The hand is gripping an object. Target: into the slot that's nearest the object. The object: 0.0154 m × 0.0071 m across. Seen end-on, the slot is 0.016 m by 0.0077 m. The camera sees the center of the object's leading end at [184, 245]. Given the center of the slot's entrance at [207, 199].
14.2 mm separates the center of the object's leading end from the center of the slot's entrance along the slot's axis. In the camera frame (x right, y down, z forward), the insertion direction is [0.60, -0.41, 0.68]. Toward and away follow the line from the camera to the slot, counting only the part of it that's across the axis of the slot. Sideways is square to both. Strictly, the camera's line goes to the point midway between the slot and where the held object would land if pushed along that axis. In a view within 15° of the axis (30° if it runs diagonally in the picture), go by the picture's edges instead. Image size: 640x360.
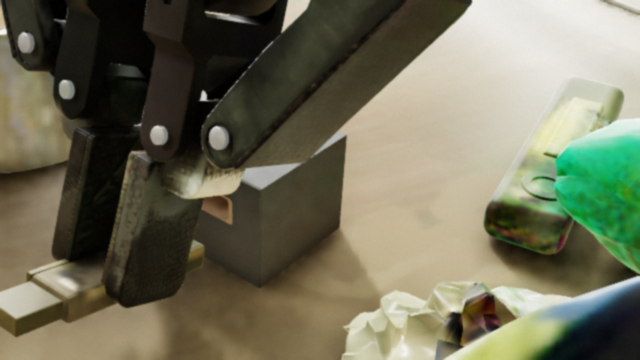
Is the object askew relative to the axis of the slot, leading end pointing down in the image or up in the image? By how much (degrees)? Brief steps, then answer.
Leading end at [184, 245]
50 mm back along its center line: [23, 307]
If it were straight, that would be at [26, 348]
The difference has a component of 36.8 px up in the image
At about 4.46 px/mm, that's 36.8 / 4.46 = 8.3 mm
Its back end leans asin(8.3 / 50) = 10° that way, so its leading end points down in the image
Answer: Down, 10°
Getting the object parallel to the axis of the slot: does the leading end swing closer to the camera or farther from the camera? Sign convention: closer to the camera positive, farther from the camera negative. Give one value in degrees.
9
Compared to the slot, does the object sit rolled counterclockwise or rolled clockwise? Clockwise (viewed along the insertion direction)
Counterclockwise
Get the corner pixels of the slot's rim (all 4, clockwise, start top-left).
[186, 178], [228, 199], [228, 221], [187, 200]
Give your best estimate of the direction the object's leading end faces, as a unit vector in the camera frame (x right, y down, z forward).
[0.58, -0.21, 0.79]
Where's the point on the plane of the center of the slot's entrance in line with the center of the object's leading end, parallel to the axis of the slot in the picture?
[221, 221]
